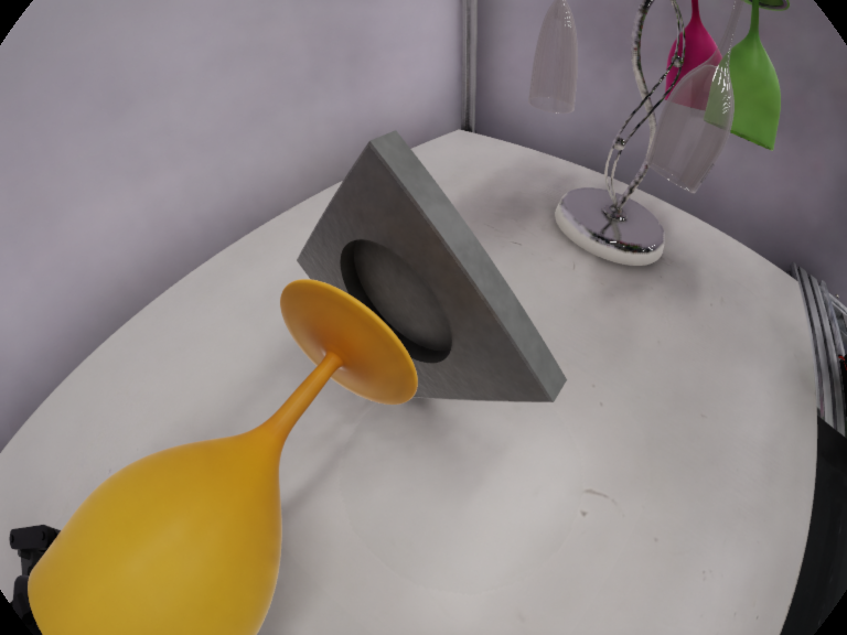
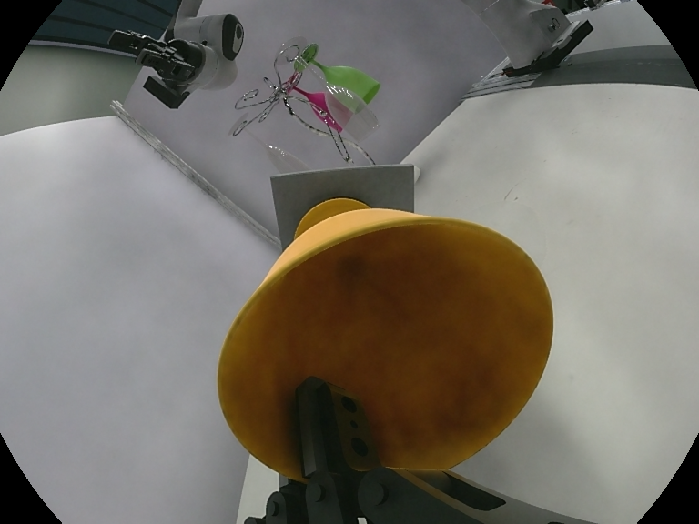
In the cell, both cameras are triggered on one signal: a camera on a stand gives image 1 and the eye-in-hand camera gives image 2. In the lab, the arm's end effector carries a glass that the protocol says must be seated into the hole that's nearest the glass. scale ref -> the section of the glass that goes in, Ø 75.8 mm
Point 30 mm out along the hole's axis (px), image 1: (348, 342)
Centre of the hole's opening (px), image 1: (390, 305)

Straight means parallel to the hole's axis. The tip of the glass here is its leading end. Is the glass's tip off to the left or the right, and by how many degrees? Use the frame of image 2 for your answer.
The left, 5°
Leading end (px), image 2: (341, 246)
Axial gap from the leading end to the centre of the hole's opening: 34 mm
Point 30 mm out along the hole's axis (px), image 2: (342, 250)
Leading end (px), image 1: (345, 346)
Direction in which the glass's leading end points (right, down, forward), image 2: [-0.12, -0.27, 0.96]
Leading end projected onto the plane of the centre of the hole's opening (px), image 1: (395, 303)

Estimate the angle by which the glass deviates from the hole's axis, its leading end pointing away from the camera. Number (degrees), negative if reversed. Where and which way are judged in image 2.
11
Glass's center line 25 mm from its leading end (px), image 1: (311, 386)

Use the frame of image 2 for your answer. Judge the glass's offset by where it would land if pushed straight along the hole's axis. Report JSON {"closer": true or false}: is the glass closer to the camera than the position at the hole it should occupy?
{"closer": true}

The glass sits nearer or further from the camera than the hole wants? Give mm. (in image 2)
Nearer, 6 mm.
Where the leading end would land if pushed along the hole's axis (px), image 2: (341, 231)
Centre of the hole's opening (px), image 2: (342, 237)
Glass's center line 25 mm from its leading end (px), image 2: (344, 254)

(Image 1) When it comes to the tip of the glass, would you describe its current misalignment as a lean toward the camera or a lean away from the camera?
Away

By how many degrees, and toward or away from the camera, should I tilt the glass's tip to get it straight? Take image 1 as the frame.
10 degrees, toward the camera.
